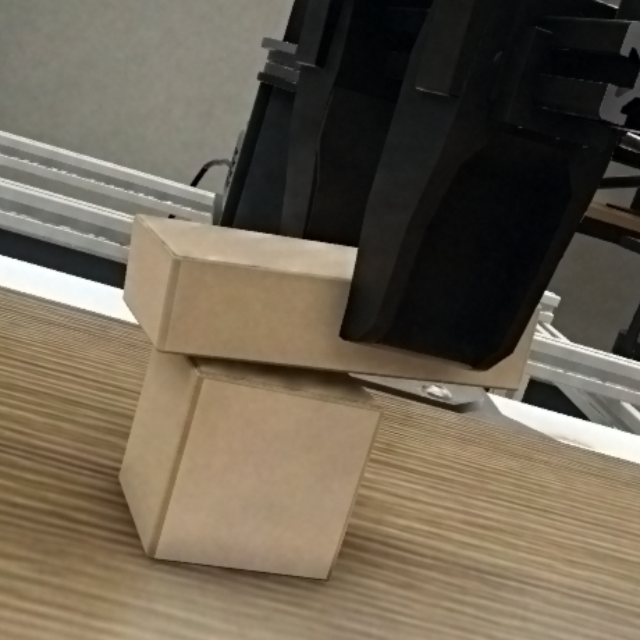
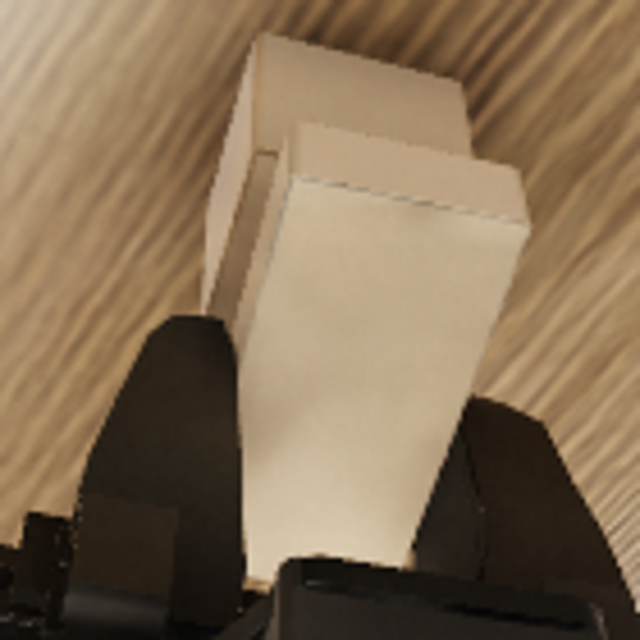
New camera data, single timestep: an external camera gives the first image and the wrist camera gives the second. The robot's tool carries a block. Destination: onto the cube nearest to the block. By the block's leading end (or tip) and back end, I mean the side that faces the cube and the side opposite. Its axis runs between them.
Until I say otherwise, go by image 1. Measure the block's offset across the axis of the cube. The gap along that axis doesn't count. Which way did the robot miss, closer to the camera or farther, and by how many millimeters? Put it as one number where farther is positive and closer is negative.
+6.4 mm

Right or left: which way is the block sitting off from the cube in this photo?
right

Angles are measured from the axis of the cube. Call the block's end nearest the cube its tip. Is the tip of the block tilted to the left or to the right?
The tip is tilted to the right.

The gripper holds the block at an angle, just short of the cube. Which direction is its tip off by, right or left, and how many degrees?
Right, 5 degrees

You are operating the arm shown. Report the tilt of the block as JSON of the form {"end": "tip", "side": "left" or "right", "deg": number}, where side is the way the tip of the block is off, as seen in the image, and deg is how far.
{"end": "tip", "side": "right", "deg": 5}

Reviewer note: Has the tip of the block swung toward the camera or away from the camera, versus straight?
The tip has swung 2° away from the camera.

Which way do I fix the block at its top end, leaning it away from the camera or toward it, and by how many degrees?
Away from the camera, 2°
